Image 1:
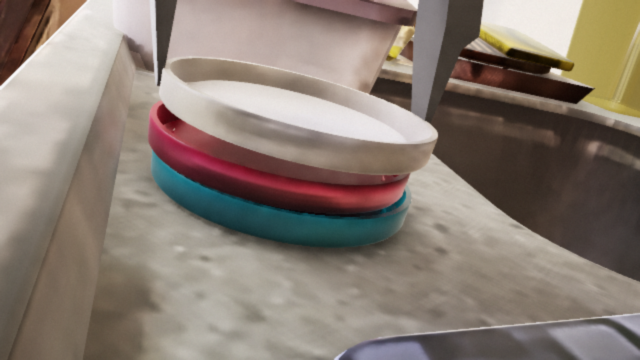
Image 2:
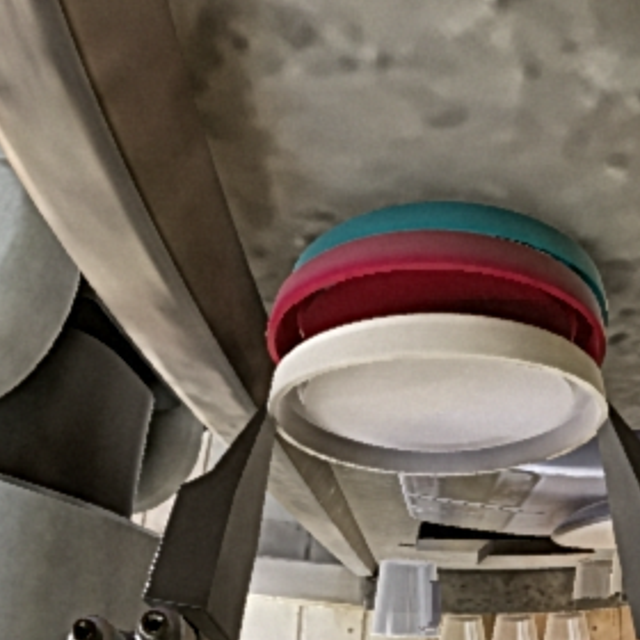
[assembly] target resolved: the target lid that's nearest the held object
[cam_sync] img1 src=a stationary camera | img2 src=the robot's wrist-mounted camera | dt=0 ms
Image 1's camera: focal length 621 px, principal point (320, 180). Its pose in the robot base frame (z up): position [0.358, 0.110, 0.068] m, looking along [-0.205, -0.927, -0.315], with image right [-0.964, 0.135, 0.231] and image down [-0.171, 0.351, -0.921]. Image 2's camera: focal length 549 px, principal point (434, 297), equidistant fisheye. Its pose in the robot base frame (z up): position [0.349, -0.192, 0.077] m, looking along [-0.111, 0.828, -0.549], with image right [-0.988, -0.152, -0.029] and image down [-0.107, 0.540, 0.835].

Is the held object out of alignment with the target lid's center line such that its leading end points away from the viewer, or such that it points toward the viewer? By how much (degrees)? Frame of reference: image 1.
Toward, 1 deg

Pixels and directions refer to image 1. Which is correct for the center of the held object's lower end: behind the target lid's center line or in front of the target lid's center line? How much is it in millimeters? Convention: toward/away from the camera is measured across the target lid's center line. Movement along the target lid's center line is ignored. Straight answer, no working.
In front, 7.0 mm

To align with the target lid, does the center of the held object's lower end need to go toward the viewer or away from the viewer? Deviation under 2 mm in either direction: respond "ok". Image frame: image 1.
Away

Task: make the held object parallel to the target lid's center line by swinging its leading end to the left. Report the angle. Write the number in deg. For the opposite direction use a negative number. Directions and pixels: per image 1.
-1

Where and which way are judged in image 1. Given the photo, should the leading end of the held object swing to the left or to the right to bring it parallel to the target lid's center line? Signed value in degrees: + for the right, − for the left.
+1
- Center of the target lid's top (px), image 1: (284, 133)
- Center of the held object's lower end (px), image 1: (296, 124)
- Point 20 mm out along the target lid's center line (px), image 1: (298, 70)
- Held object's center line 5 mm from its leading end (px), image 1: (300, 108)
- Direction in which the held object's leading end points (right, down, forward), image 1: [-0.25, 0.92, 0.30]
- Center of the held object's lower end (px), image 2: (437, 398)
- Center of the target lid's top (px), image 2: (436, 365)
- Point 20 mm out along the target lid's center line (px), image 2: (433, 444)
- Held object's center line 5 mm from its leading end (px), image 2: (437, 416)
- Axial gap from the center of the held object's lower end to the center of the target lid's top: 5.4 mm
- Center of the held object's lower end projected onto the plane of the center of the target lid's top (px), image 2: (438, 378)
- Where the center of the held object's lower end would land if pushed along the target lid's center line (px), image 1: (292, 141)

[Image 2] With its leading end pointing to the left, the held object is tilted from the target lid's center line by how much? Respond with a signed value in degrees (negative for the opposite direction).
+1
